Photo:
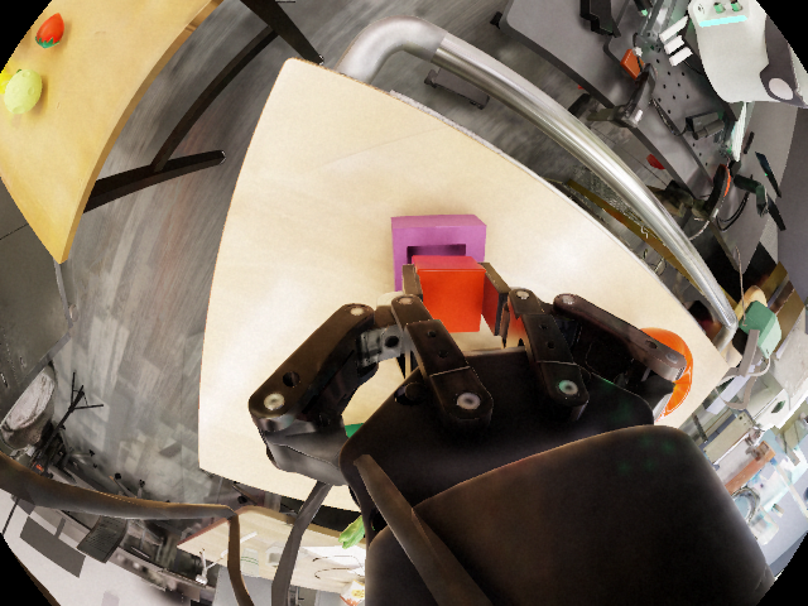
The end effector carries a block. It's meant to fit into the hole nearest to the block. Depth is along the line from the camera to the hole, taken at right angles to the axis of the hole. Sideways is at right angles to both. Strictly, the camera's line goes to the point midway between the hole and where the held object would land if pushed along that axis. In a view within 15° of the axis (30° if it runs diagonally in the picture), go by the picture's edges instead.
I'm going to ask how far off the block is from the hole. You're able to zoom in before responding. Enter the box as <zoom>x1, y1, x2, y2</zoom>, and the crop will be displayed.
<zoom>380, 200, 520, 340</zoom>
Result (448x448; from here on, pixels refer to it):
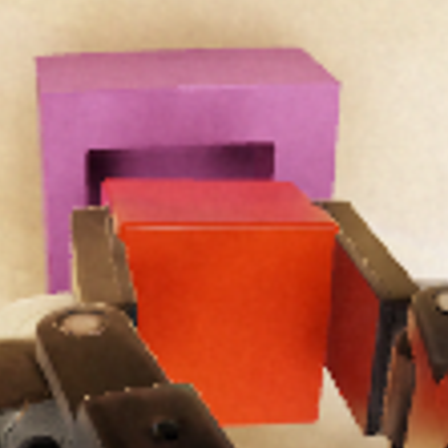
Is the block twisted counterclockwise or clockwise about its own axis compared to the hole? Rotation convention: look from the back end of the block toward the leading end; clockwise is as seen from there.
clockwise
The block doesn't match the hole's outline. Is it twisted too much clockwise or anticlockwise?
clockwise
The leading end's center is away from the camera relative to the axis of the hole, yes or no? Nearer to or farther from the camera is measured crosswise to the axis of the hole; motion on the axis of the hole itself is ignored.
yes
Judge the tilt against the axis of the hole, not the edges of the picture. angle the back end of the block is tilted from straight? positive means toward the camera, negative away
+8°
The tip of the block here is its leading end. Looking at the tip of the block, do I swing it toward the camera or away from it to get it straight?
Toward
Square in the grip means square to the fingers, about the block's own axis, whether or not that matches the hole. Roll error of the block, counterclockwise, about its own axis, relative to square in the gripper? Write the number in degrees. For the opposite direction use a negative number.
-2
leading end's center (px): [194, 271]
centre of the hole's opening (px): [180, 233]
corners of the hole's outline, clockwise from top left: [84, 150], [275, 141], [265, 309], [89, 321]
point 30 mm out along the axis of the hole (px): [213, 314]
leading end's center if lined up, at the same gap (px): [191, 260]
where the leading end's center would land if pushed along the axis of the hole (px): [183, 244]
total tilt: 8 degrees
